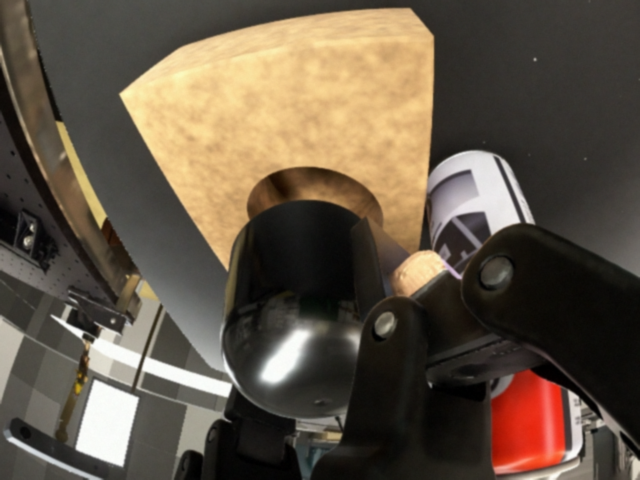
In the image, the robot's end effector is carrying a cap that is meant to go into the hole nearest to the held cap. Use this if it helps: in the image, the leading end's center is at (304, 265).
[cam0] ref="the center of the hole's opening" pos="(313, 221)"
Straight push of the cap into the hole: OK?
No. Swing the cap's back end 11° left and 19° away from the camera, pivoting on its leading end. Then guide it straight in.
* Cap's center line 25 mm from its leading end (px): (311, 319)
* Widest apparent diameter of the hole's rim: 138 px
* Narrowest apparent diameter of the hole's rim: 92 px
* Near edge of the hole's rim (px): (323, 168)
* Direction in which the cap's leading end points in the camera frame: [-0.12, -0.57, 0.82]
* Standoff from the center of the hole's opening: 21.7 mm
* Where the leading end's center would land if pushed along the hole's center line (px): (313, 220)
